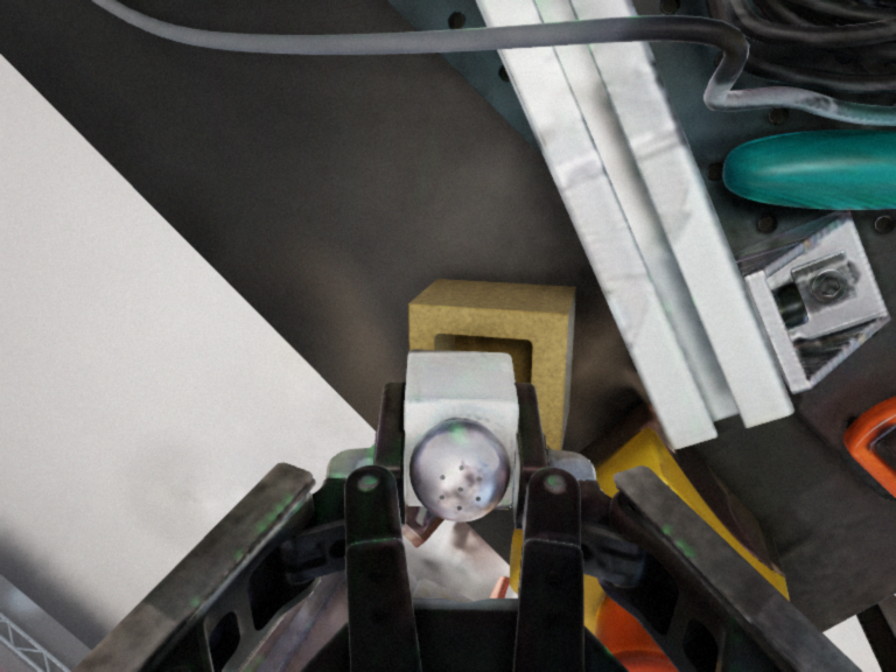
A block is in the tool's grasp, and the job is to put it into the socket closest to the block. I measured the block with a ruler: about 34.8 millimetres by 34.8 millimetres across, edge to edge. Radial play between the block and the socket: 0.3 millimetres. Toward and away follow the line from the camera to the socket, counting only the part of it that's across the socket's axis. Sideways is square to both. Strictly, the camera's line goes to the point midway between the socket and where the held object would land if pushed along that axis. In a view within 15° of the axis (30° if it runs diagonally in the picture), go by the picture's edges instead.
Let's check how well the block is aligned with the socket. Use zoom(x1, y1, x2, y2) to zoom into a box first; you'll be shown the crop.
zoom(250, 270, 600, 620)
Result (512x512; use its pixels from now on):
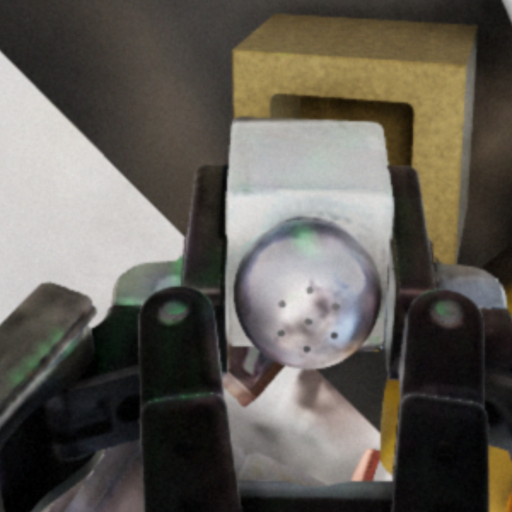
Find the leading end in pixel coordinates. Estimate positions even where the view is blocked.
(304, 191)
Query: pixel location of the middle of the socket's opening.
(339, 166)
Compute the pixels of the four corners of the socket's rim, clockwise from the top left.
(270, 92), (414, 103), (409, 239), (270, 224)
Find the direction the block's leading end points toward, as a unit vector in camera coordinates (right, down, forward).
[0.01, -0.16, 0.99]
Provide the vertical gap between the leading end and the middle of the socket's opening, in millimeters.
16 mm
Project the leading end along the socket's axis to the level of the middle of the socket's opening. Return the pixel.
(318, 166)
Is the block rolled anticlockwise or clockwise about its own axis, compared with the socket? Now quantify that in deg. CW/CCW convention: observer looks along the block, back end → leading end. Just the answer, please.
clockwise, 1°
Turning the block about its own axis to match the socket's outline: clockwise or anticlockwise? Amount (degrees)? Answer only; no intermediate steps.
anticlockwise, 1°
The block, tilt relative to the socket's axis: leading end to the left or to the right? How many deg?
left, 8°
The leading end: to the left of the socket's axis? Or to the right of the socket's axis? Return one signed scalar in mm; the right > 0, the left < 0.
-4
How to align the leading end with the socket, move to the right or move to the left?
right
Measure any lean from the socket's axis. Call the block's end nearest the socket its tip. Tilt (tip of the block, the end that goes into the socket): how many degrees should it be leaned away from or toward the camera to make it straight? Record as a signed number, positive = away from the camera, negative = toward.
-13°
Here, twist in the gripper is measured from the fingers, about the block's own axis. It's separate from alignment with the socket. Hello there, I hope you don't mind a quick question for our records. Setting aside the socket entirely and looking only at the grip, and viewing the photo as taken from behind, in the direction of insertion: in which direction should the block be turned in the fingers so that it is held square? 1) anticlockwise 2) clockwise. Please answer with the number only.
1
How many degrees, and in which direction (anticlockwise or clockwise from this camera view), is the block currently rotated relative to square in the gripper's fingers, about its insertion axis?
2°, clockwise
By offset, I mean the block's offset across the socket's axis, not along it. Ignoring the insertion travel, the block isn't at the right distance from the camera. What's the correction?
Bring it closer to the camera.
